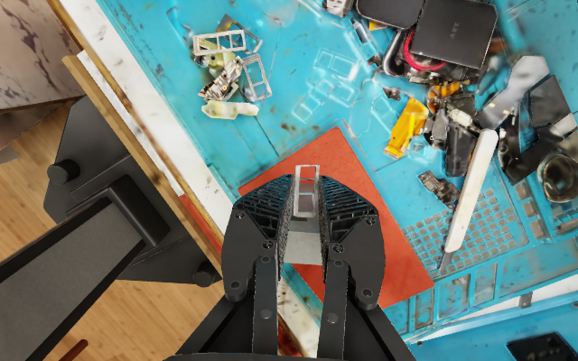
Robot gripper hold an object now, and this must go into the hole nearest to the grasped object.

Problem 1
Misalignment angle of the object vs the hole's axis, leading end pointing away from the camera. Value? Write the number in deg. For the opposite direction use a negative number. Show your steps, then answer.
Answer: Leading end at (303, 216)
30 mm back along its center line: (307, 174)
If it were straight, that would be at (307, 173)
The difference has a component of 1.0 px toward the camera
At about 0.53 px/mm, that's 1.0 / 0.53 = 1.9 mm
Its tail end leans asin(1.9 / 30) = 4° that way, so its leading end points away from the camera
So: 4
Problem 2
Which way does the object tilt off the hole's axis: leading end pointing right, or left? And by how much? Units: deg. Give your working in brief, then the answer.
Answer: Leading end at (303, 216)
30 mm back along its center line: (307, 174)
If it were straight, that would be at (307, 173)
The difference has a component of 0.8 px left
At about 1.61 px/mm, that's 0.8 / 1.61 = 0.5 mm
Its tail end leans asin(0.5 / 30) = 1° that way, so its leading end points right
So: right, 1 degree
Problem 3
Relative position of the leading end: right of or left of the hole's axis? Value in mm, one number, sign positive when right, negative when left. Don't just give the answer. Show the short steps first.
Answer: Leading end at (303, 216), hole at (293, 218)
Gap along the axis ≈ 2.3 mm
Pushed straight in, it lands at (303, 219)
Its miss has a component of 10.3 px right
Scale that way ≈ 1.52 px/mm
Offset = 10.3 / 1.52 = 6.8 mm
So: 6.8
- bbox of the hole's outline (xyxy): [279, 215, 307, 221]
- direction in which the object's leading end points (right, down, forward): [-0.04, 0.91, 0.41]
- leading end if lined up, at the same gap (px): (293, 215)
